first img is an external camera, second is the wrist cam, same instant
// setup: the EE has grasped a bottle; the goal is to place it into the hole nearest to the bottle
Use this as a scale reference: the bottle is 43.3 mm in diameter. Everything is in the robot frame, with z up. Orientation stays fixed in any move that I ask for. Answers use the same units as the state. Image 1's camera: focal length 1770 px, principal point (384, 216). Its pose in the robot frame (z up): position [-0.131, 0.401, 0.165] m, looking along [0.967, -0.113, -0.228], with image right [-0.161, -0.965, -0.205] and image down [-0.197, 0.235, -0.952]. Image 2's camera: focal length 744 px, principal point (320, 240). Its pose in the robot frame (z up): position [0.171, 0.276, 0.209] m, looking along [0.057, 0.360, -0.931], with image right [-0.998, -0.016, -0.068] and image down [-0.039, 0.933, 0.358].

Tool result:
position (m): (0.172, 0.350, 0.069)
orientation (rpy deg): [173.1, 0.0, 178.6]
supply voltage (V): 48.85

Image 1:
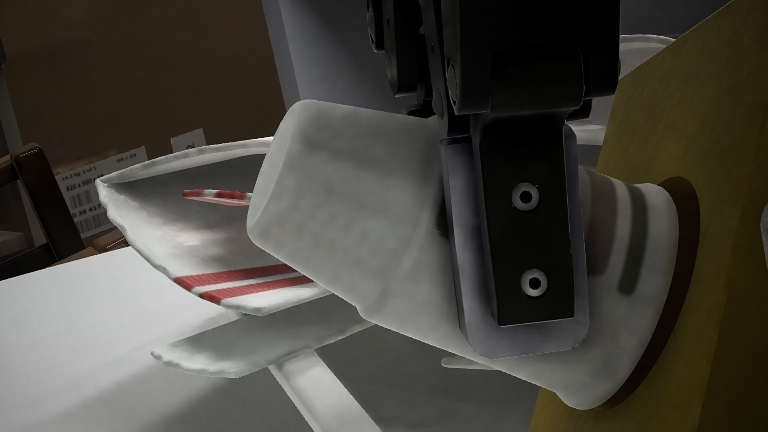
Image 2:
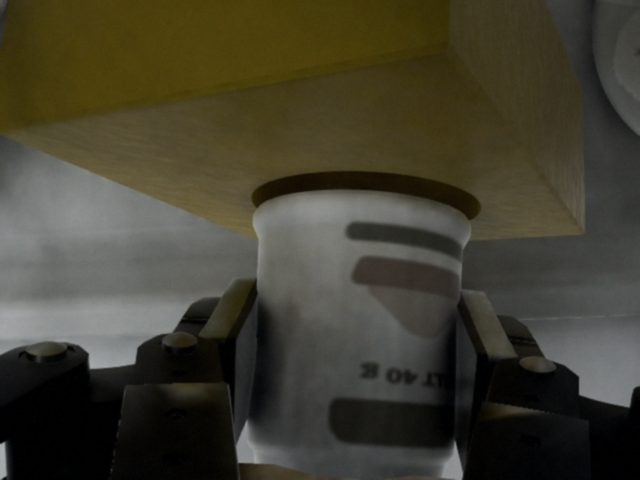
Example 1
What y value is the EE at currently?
0.350 m
